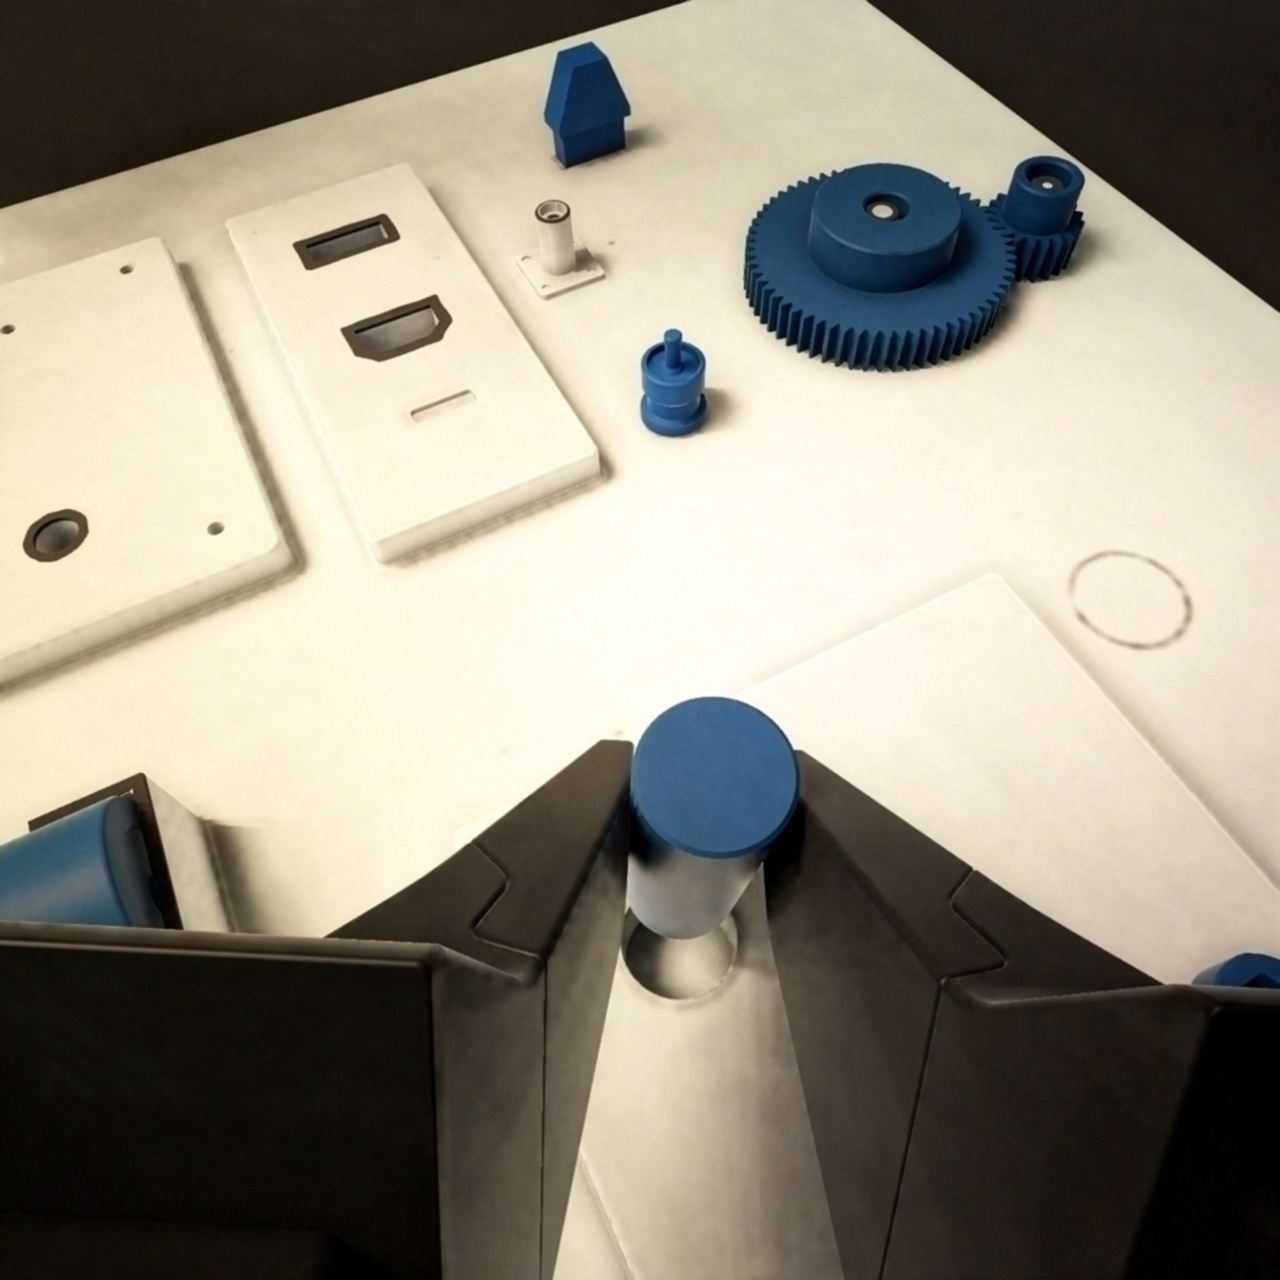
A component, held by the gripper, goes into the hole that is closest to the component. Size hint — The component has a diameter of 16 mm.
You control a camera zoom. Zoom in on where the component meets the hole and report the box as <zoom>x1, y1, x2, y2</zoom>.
<zoom>430, 590, 950, 1110</zoom>
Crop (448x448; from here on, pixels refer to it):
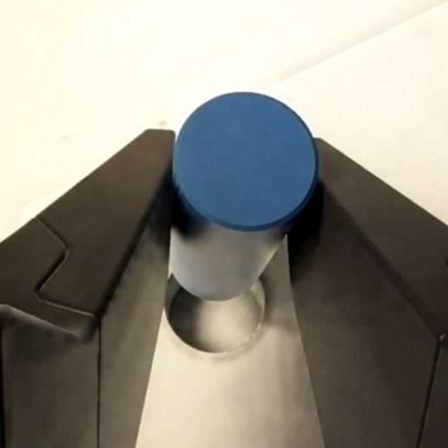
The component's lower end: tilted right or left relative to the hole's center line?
left
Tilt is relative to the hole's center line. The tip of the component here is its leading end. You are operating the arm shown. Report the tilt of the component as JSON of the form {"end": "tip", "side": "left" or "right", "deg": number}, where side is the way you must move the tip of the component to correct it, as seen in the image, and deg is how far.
{"end": "tip", "side": "right", "deg": 3.9}
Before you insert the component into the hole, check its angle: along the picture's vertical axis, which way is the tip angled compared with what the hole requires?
Up
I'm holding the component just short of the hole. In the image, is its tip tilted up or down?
Up
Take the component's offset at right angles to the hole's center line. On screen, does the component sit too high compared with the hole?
Yes
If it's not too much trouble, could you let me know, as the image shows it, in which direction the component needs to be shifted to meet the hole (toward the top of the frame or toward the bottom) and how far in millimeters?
Toward the bottom of the frame, 6.1 mm
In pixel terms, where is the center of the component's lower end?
(215, 250)
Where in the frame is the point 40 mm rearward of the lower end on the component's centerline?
(239, 181)
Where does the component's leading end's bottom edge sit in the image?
(216, 301)
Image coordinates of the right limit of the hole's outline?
(264, 299)
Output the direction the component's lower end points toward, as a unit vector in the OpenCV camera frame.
[-0.03, 0.44, 0.90]
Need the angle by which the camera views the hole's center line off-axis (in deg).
13.3°
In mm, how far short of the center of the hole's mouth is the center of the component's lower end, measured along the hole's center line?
Hard to tell when looking along the axis: probably 0 to 11 mm. A side view would help.
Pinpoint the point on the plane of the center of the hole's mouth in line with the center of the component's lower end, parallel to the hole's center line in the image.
(215, 263)
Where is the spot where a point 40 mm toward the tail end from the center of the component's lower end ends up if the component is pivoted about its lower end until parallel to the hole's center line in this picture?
(216, 154)
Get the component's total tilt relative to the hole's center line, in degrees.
6.2°
